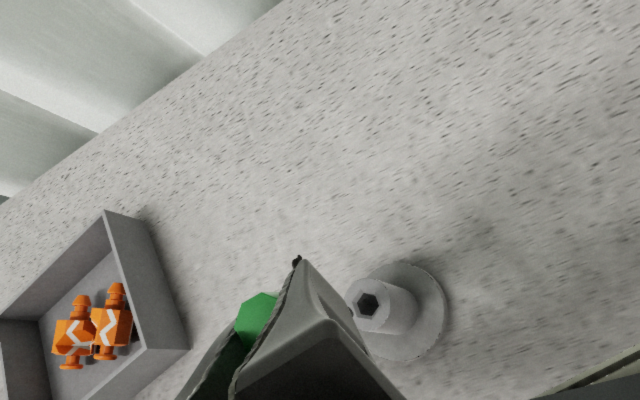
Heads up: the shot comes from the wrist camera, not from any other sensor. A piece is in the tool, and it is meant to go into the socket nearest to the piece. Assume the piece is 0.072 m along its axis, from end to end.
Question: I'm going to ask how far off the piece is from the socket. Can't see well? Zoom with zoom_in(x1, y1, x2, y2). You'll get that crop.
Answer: zoom_in(310, 270, 410, 370)
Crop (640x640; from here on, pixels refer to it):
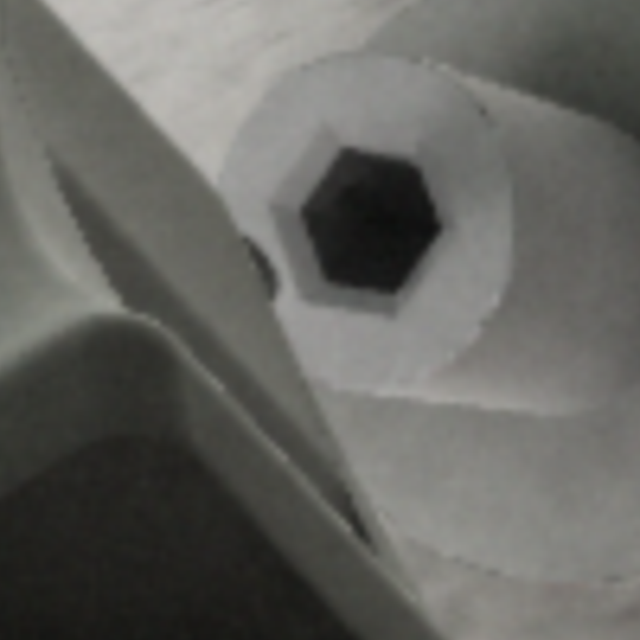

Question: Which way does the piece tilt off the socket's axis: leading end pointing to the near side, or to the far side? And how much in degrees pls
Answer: Hard to tell from this view: probably between 4° to the near side and 29° to the far side. I'd look again from closer, or from another side.

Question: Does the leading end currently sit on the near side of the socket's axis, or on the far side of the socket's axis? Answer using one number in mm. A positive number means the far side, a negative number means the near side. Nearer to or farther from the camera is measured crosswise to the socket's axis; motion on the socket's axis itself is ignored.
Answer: -1
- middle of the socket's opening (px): (361,217)
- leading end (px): (256,283)
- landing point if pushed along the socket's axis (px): (355,300)
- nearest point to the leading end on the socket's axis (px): (263,194)
